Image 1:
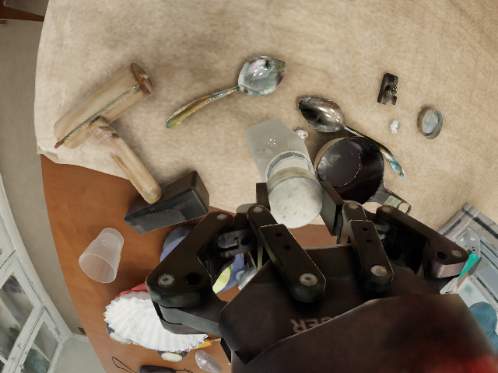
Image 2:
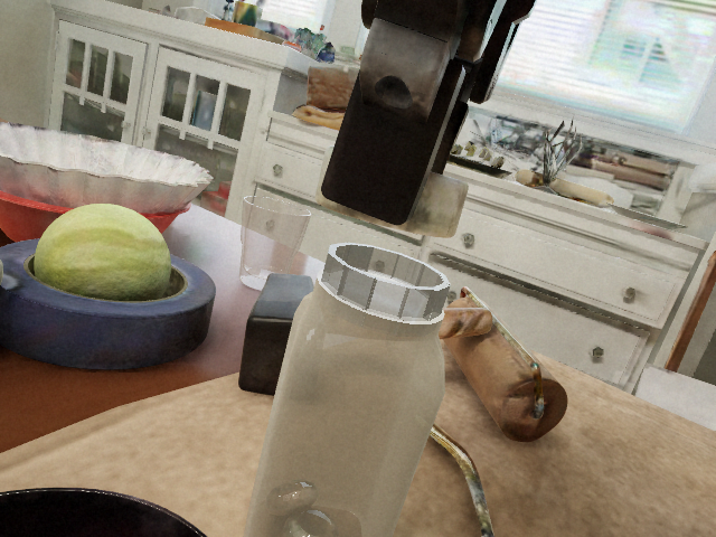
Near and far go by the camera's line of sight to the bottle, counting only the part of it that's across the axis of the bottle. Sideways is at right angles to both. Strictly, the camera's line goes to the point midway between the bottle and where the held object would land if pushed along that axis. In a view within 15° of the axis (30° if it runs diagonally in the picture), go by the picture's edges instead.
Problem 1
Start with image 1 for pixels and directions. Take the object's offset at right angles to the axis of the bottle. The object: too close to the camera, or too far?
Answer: Too far

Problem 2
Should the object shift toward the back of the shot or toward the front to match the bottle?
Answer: Toward the front

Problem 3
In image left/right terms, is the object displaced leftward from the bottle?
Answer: Yes

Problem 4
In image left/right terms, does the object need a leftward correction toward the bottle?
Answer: No

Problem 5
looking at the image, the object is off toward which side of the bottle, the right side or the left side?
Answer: the left side

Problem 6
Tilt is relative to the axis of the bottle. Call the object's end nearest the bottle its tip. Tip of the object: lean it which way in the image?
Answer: Left
